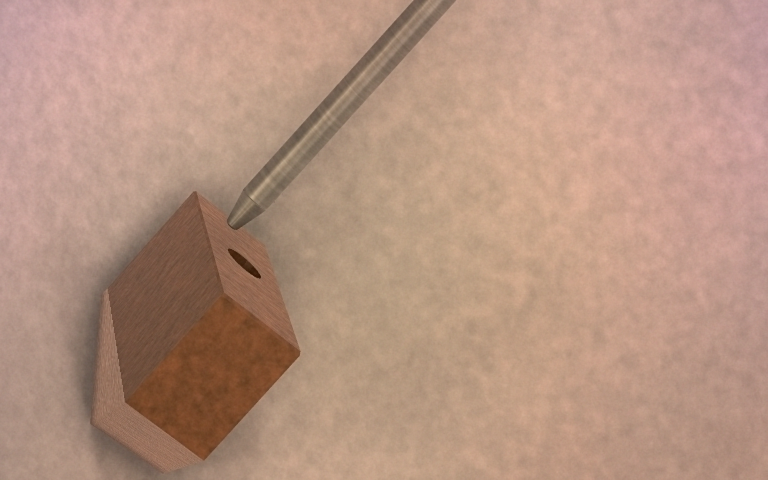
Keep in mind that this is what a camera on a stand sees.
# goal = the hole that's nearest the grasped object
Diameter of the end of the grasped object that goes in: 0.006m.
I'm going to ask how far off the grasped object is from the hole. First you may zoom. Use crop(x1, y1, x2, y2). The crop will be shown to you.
crop(120, 60, 360, 300)
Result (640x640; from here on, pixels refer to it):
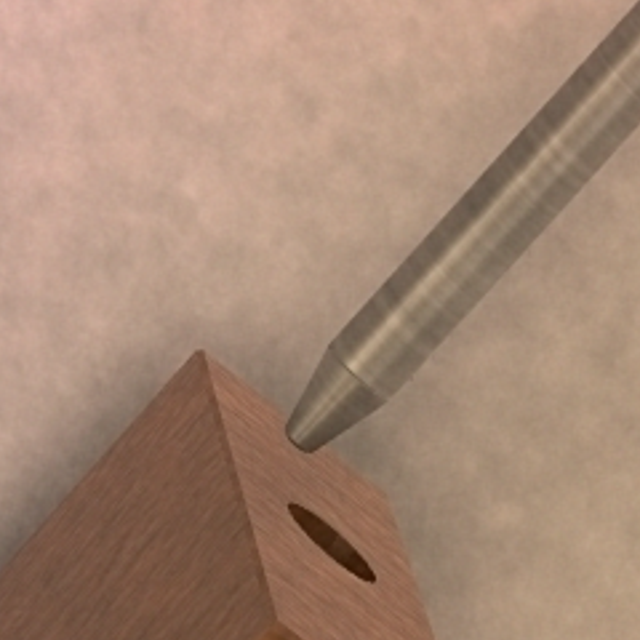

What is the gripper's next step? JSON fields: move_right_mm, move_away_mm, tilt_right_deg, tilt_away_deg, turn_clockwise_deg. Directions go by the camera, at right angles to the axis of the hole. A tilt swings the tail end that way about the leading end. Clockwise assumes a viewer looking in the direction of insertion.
{"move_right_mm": 6.7, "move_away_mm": 1.7, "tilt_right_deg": 0, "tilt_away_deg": 1, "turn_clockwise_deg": 0}
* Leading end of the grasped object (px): (296, 443)
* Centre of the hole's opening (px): (331, 542)
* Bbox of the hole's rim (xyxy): [287, 502, 376, 582]
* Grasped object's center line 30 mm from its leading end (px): (573, 135)
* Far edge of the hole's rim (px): (339, 533)
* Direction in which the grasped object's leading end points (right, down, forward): [-0.67, 0.73, 0.17]
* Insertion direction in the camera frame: [-0.66, 0.73, 0.15]

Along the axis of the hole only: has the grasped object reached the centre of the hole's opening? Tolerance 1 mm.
No
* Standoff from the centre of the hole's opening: 4.0 mm
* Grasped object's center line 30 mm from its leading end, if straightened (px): (572, 133)
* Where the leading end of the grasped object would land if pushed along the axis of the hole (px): (259, 484)
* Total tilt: 1°
